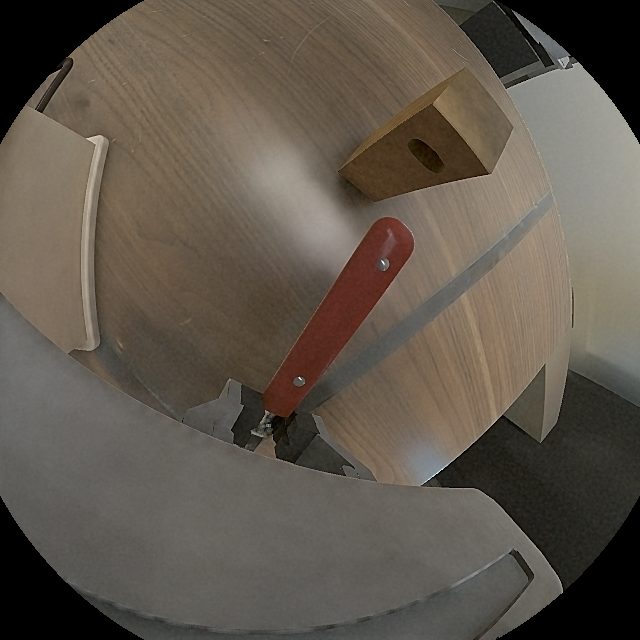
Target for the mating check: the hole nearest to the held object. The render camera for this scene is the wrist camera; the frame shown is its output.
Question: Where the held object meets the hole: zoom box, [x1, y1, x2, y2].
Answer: [280, 80, 620, 420]
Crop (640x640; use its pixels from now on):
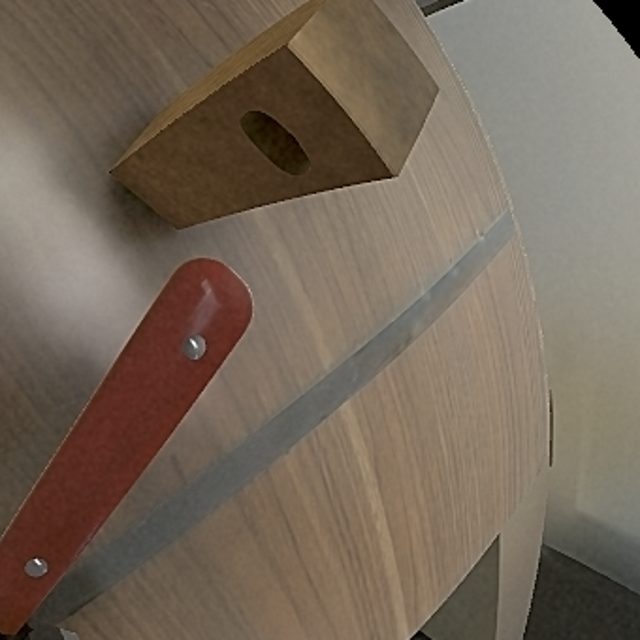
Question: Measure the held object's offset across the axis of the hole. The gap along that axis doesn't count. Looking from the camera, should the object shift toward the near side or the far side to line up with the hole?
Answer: Far side
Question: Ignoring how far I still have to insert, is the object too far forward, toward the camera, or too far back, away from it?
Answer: It's too far forward.
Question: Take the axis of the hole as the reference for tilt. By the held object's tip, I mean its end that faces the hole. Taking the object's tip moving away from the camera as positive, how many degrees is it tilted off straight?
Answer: -4.0°
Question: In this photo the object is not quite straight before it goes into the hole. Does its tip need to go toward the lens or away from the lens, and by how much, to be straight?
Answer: Away from the lens, 4.0°
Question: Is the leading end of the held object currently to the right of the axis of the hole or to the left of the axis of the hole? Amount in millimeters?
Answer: 7.1 mm right
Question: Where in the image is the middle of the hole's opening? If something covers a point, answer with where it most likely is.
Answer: [276, 143]
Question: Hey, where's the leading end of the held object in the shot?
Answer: [230, 271]
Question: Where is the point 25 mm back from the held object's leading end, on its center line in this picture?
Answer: [156, 381]
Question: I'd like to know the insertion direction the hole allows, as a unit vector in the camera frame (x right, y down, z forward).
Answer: [0.57, -0.81, -0.10]
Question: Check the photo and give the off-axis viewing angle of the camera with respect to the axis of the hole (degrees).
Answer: 51.0
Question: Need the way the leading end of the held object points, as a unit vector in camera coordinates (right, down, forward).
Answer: [0.56, -0.82, -0.17]
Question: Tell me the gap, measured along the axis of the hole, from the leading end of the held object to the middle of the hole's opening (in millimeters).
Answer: 33.5
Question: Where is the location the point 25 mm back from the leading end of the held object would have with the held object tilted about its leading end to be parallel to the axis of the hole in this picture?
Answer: [155, 379]
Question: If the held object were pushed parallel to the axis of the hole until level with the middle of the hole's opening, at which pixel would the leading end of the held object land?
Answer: [306, 158]
